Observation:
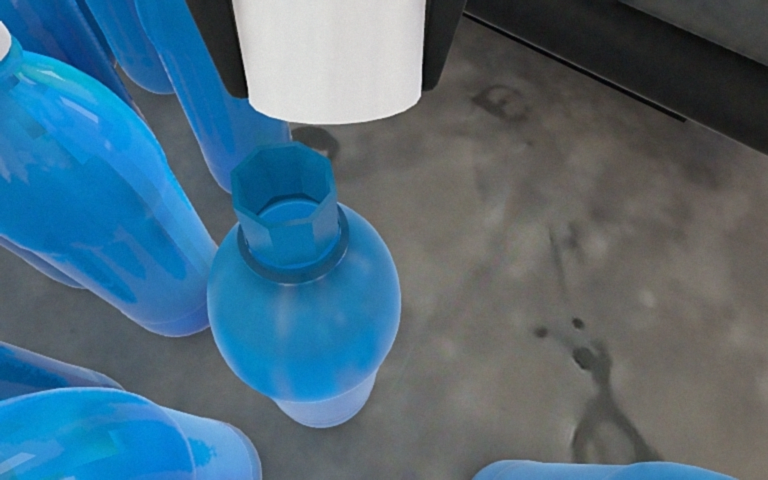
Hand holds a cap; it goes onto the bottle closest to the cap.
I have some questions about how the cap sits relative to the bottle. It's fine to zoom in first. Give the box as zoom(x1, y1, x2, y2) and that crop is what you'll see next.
zoom(190, 0, 510, 320)
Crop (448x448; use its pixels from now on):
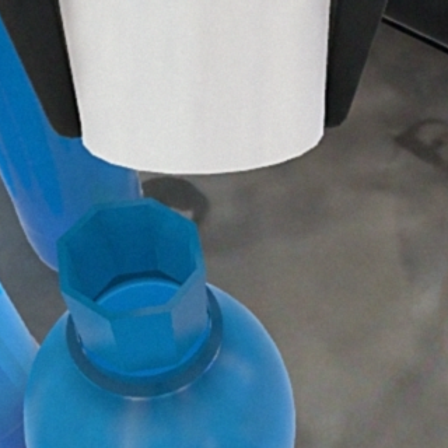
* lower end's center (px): (204, 129)
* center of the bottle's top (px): (130, 255)
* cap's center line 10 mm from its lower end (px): (198, 44)
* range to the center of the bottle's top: 10.2 cm
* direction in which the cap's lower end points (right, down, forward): [0.00, 0.80, 0.60]
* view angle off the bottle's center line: 36 degrees
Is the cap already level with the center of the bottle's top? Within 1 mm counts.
no
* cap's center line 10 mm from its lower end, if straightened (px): (203, 62)
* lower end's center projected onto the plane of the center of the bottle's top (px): (206, 251)
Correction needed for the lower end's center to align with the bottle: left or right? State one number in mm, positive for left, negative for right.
12.6
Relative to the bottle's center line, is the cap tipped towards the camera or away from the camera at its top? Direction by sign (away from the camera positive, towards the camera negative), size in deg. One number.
26
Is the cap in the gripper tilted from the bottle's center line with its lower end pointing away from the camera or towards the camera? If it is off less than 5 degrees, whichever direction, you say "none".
towards
